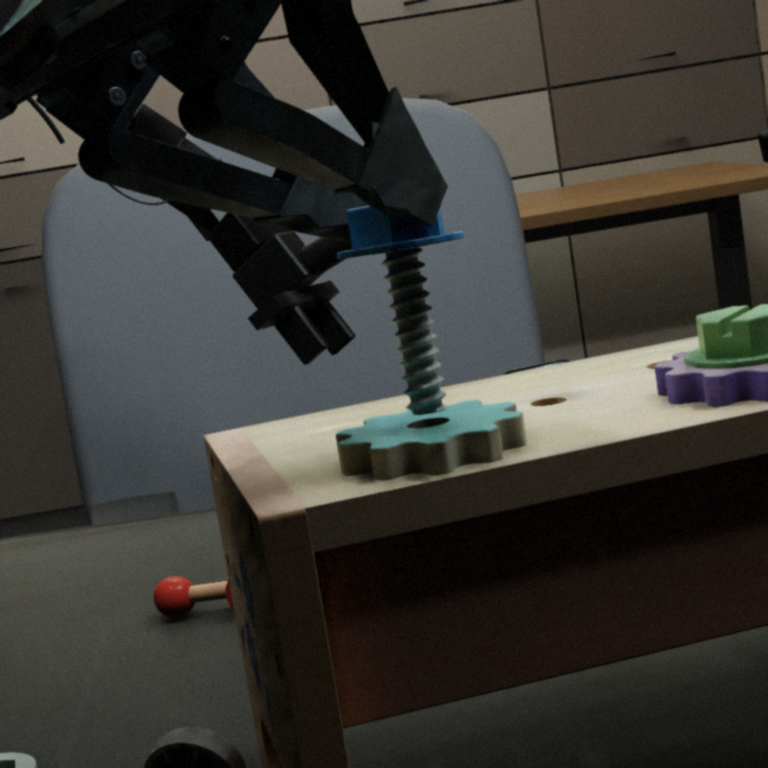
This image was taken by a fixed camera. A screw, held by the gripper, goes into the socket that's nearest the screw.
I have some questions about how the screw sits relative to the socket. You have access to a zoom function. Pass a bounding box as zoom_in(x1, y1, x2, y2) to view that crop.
zoom_in(350, 250, 550, 450)
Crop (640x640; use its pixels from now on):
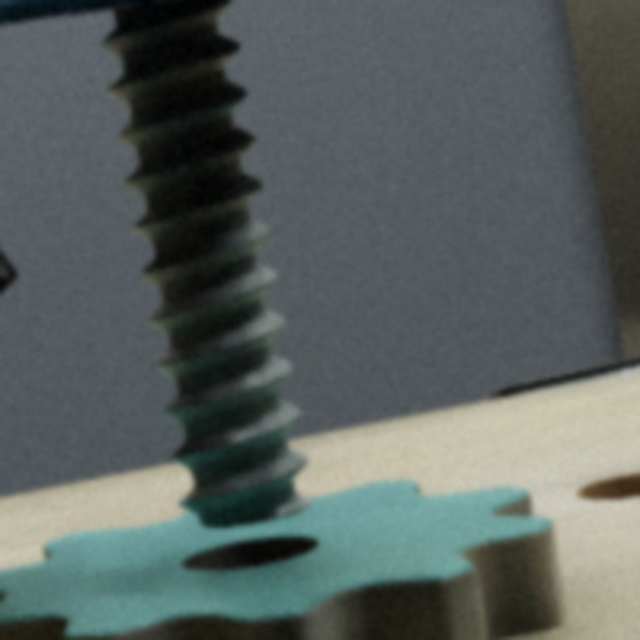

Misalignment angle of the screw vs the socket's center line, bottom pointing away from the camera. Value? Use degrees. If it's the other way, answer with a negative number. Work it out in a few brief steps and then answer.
If it were straight, the screw would be seen about 79° from end-on
It's seen about 83° from end-on
Its back end leans 83 - 79 = 4° away from the camera, so its bottom points towards the camera
=> -4

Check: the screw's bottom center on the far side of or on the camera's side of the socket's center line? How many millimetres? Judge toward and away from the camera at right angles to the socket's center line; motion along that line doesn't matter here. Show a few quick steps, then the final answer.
Bottom at [252, 518], socket at [249, 552]
Gap along the axis ≈ 3.3 mm
Pushed straight in, it lands at [258, 555]
Its miss has a component of 3.8 px towards the camera
Scale that way ≈ 2.32 px/mm
Offset = 3.8 / 2.32 = 1.6 mm
=> 1.6 mm to the camera's side

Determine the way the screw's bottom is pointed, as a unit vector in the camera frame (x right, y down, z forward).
[0.17, 0.98, 0.09]

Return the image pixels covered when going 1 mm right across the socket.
11.5
